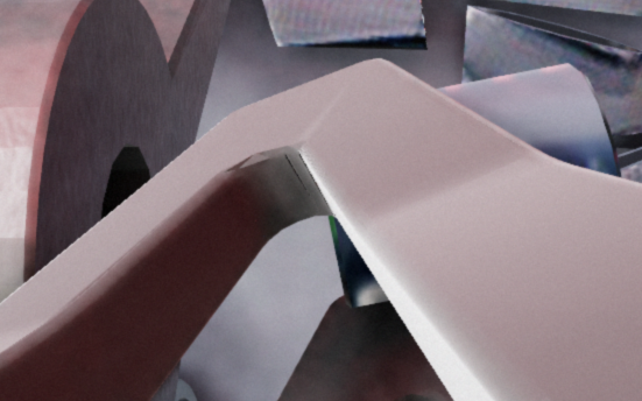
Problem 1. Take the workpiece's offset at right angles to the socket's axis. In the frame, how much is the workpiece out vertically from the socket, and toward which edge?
3.2 mm, toward the top edge
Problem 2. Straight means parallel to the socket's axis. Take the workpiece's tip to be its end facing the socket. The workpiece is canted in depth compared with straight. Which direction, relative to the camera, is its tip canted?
Toward the camera
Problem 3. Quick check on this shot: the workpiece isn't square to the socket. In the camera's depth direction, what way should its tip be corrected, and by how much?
Away from the camera, 4°
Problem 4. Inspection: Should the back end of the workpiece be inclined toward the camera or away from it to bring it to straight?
The back end should be inclined 4° toward the camera.
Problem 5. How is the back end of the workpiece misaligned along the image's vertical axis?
Tilted up
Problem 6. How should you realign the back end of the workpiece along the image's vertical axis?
Tilt it down
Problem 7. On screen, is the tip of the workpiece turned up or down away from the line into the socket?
down
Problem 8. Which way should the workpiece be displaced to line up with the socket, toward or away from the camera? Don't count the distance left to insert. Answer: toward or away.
away
